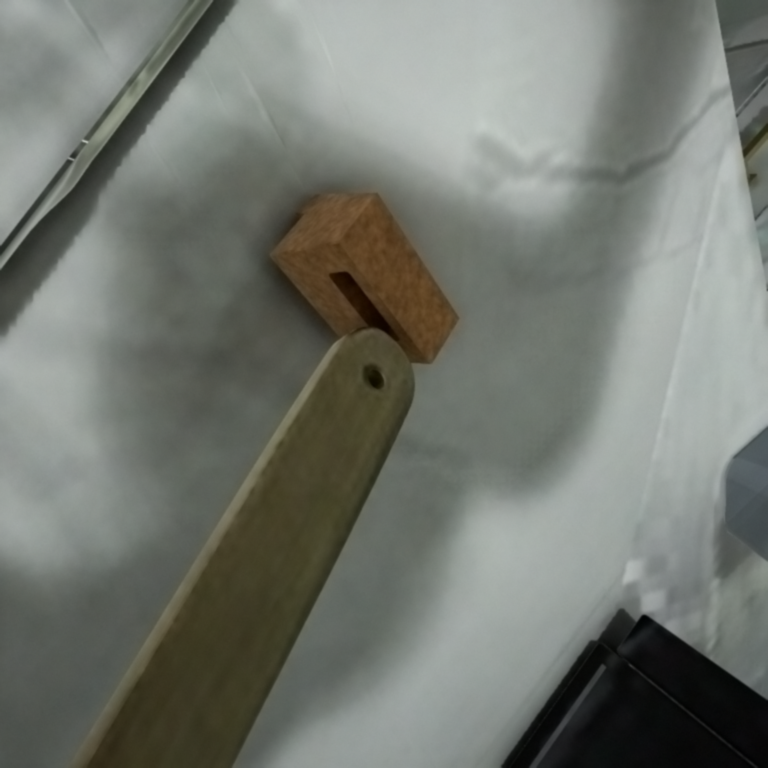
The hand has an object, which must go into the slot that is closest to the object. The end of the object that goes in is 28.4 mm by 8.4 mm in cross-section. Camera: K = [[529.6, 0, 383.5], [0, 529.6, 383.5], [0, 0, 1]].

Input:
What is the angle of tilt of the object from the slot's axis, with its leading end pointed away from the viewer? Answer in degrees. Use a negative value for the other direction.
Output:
20

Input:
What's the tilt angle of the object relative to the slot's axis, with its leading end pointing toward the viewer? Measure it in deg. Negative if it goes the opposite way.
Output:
-20

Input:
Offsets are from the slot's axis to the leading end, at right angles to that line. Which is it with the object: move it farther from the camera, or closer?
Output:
Move it closer to the camera, 1.4 mm.

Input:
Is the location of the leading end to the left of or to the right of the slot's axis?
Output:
Right

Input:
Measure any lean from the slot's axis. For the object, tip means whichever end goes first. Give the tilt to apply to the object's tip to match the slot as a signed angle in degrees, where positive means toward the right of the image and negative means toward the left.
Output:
+2°

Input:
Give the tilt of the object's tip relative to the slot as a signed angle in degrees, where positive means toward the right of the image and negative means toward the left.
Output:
-2°

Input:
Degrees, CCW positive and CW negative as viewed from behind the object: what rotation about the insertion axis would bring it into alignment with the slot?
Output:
-16°

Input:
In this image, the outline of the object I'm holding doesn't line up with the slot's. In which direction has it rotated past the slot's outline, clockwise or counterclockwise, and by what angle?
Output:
Counterclockwise, 16°.

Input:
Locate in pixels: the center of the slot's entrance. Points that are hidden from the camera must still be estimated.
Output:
(365, 308)

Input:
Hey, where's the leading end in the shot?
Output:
(388, 346)

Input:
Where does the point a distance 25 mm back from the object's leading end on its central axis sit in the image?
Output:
(358, 399)

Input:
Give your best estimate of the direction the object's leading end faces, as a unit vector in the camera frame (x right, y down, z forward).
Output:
[0.34, -0.65, 0.68]

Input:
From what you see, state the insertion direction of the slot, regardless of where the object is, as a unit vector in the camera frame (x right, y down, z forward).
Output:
[0.50, -0.77, 0.39]

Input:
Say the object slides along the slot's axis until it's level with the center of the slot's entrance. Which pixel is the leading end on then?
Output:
(396, 333)
